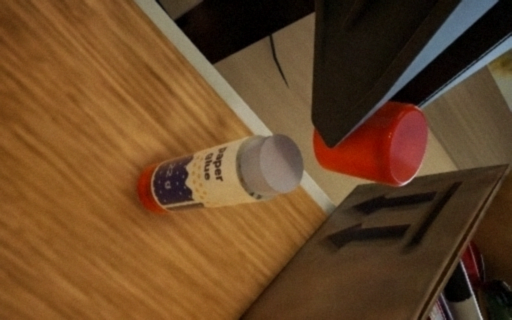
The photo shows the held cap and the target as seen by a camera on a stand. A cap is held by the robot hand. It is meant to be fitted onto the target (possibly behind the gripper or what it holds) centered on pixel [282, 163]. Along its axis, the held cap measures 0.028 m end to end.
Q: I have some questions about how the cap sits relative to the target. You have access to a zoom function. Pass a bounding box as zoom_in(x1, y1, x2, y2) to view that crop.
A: zoom_in(230, 0, 490, 260)
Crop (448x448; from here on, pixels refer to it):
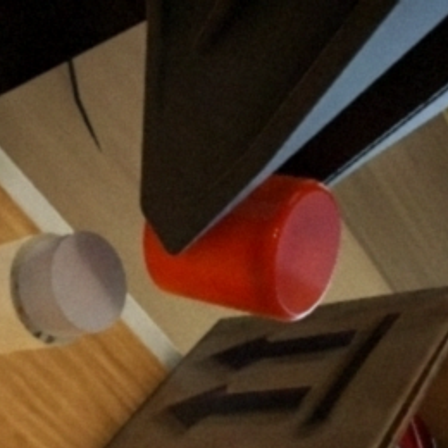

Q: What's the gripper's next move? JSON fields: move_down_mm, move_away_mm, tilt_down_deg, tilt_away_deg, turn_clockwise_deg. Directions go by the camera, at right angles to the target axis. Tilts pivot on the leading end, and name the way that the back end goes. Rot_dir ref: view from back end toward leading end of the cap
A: {"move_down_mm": 5.9, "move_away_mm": -11.3, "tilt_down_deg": -20, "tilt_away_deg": -1, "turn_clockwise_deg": 0}
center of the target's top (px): (90, 281)
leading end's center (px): (184, 229)
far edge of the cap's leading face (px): (222, 221)
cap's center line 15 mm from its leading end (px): (247, 241)
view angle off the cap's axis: 54 degrees
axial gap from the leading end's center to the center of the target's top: 19 mm
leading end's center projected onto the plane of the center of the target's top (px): (119, 246)
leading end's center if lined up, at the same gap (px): (155, 267)
